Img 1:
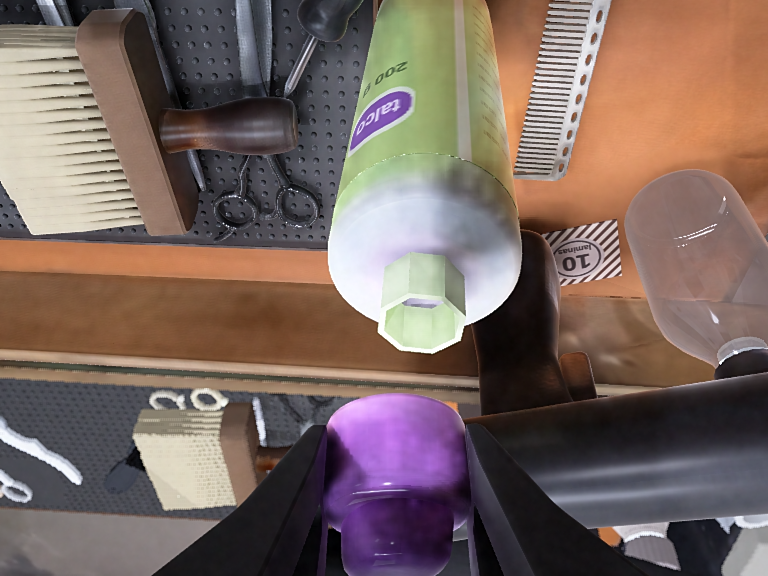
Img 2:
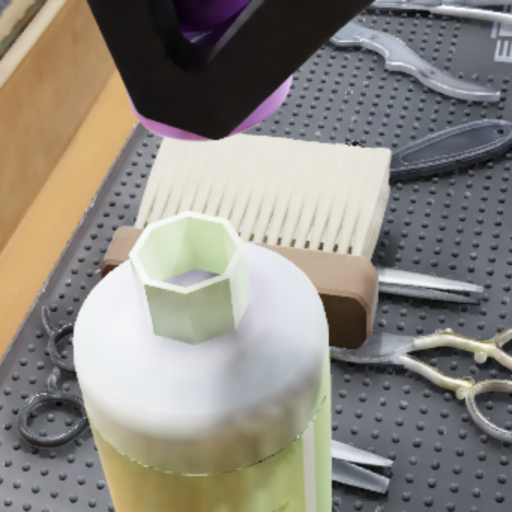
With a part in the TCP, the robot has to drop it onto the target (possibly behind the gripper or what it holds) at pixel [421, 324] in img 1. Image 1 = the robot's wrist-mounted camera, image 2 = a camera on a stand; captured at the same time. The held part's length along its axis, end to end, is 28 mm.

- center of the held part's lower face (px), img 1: x=395, y=427
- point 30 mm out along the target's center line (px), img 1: x=417, y=429
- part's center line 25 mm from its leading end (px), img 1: x=398, y=558
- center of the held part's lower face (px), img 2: x=211, y=89
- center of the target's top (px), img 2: x=186, y=250
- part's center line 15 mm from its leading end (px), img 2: x=194, y=13
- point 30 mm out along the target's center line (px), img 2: x=167, y=122
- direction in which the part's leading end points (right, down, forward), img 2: [0.20, 0.66, 0.73]
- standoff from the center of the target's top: 34.4 mm
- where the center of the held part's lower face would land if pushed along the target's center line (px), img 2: x=227, y=239
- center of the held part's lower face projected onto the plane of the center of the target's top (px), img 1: x=403, y=304
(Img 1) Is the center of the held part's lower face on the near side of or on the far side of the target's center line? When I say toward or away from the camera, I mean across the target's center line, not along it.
near side
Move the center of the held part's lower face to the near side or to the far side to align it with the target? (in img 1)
far side
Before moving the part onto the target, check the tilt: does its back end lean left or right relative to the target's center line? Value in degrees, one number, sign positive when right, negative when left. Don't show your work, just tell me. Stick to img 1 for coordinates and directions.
5
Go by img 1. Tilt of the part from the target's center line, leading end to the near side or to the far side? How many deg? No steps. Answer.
near side, 4°
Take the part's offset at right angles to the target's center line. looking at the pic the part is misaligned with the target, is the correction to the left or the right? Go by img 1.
to the right
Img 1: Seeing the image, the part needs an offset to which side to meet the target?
The right
